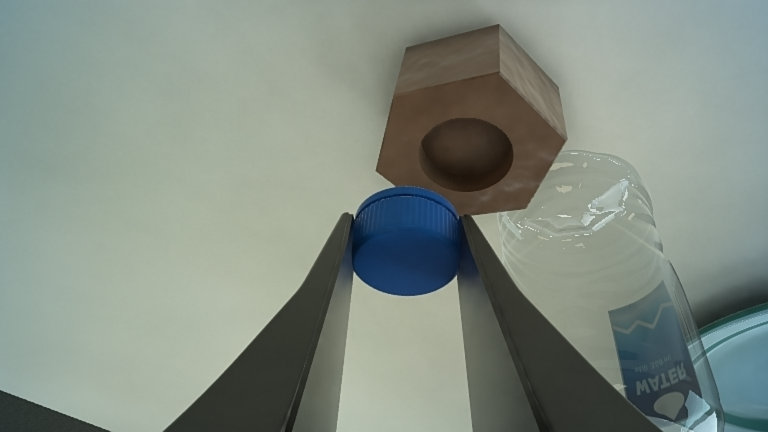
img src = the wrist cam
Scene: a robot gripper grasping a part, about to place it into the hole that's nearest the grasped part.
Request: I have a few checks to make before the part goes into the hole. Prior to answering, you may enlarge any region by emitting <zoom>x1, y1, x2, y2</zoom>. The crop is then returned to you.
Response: <zoom>280, 10, 600, 330</zoom>
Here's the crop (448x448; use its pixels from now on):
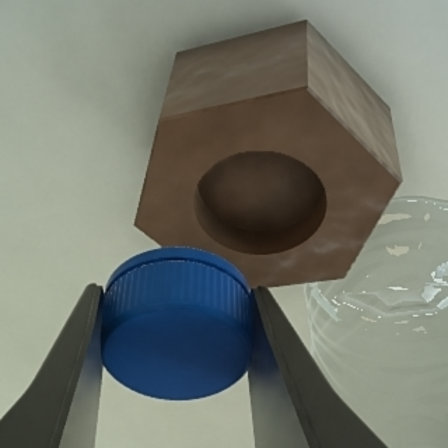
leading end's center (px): [177, 300]
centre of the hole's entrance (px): [258, 206]
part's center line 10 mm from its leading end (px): [176, 337]
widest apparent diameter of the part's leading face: 147 px
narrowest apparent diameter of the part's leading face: 101 px
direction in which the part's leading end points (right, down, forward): [0.06, -0.71, 0.70]
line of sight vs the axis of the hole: 39°
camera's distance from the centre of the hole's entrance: 16.3 cm
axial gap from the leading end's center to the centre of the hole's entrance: 33.4 mm
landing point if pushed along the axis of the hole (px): [194, 200]

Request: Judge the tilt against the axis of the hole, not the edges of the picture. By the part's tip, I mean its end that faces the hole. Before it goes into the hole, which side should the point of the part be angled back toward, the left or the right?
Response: It should be angled back toward the right.

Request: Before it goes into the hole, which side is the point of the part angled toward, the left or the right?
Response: It's angled toward the left.

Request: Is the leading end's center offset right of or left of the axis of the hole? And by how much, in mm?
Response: left, 15.4 mm
